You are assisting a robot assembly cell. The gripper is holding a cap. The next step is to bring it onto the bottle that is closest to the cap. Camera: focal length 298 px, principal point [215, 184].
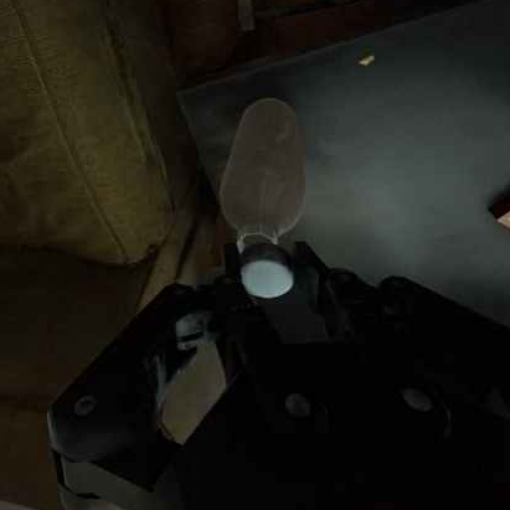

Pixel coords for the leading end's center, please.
[265, 262]
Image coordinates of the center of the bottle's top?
[256, 247]
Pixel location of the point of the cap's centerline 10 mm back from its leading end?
[264, 275]
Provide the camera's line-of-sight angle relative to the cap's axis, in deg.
45
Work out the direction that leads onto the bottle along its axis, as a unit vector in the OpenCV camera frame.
[0.17, -0.54, 0.82]
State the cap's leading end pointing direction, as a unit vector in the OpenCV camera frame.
[0.17, -0.51, 0.85]
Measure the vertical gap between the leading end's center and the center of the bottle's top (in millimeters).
11.6
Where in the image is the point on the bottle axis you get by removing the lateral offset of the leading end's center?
[255, 261]
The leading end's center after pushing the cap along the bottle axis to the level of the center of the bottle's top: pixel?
[266, 247]
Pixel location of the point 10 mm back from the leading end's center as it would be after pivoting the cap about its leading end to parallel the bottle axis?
[264, 276]
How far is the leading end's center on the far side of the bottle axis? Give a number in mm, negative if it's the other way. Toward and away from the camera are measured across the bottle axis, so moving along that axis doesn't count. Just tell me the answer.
-0.6
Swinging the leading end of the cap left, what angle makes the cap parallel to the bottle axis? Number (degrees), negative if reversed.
0
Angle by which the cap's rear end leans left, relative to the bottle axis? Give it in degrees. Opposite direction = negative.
0
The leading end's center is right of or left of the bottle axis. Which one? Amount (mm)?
5.4 mm right
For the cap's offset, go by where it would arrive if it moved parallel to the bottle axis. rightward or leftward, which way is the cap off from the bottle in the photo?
rightward
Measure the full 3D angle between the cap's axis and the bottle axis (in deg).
3
